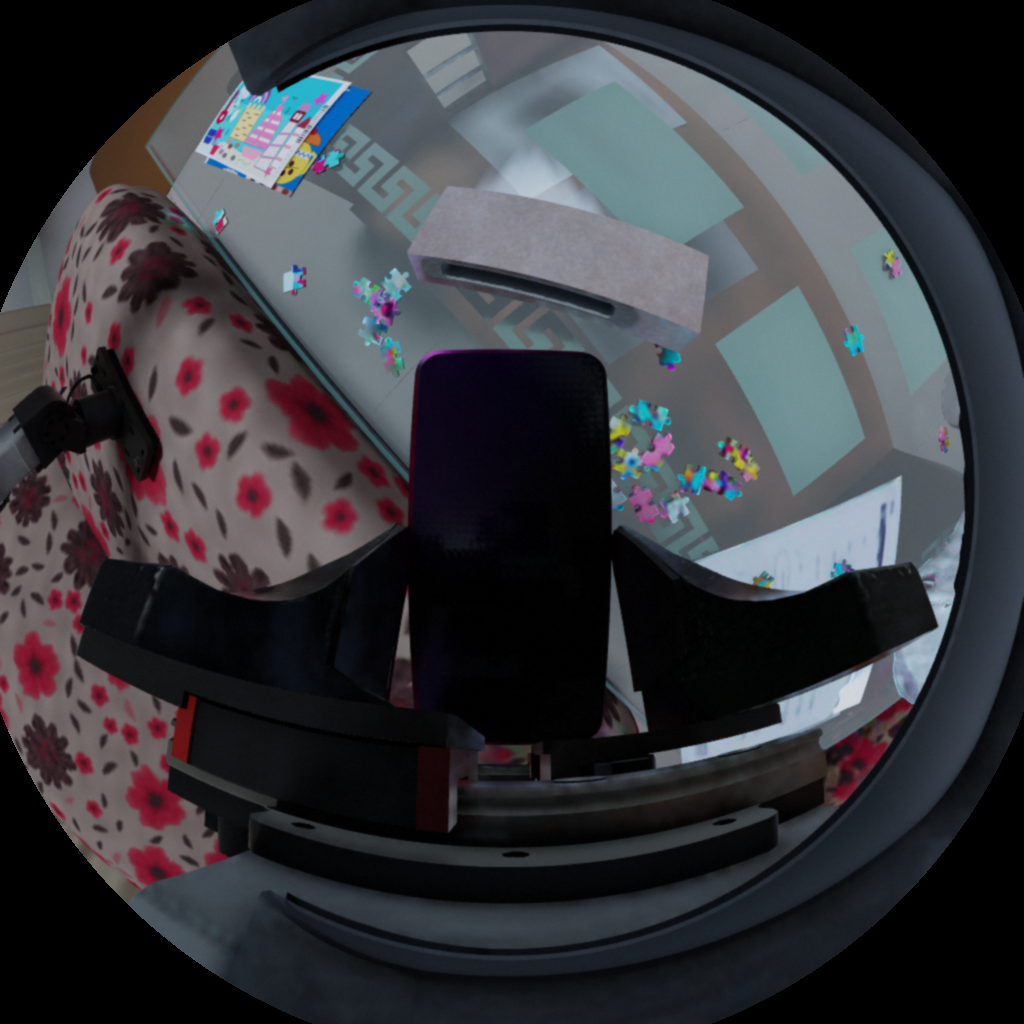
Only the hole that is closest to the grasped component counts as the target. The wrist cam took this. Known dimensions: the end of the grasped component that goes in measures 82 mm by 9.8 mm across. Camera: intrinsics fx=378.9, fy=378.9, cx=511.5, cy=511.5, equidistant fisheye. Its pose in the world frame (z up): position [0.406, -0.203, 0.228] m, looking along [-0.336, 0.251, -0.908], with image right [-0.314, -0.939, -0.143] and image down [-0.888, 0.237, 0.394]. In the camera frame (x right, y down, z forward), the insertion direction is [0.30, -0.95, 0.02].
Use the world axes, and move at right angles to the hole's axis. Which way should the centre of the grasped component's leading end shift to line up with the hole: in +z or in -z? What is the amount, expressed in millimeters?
-z, 0.2 mm
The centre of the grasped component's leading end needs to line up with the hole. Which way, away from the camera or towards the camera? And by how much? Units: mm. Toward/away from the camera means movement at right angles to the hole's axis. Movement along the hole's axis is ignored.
away, 0.9 mm
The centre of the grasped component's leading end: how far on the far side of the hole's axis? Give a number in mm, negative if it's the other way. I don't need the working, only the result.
-0.9
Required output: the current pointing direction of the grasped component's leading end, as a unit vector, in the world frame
[0.87, -0.23, -0.44]
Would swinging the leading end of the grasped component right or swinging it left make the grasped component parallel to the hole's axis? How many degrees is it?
right, 16.4 degrees
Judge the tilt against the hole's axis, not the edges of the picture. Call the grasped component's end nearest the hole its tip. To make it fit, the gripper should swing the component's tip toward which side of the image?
Right
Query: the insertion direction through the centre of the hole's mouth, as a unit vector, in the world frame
[0.75, -0.50, -0.44]
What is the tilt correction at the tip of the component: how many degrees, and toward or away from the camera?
4.0° toward the camera
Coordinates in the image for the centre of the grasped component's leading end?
[511, 351]
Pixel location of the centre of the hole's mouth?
[525, 287]
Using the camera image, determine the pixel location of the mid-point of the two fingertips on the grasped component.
[509, 523]
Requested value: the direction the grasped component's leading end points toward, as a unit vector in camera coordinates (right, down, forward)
[0.01, -1.00, 0.04]
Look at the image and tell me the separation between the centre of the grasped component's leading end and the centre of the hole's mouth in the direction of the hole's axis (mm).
35.5 mm
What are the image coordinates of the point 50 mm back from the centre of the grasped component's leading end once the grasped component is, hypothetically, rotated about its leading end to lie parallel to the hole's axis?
[475, 458]
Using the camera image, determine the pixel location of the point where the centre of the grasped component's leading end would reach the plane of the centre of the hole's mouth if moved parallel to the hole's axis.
[534, 289]
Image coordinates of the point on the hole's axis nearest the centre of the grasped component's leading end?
[502, 349]
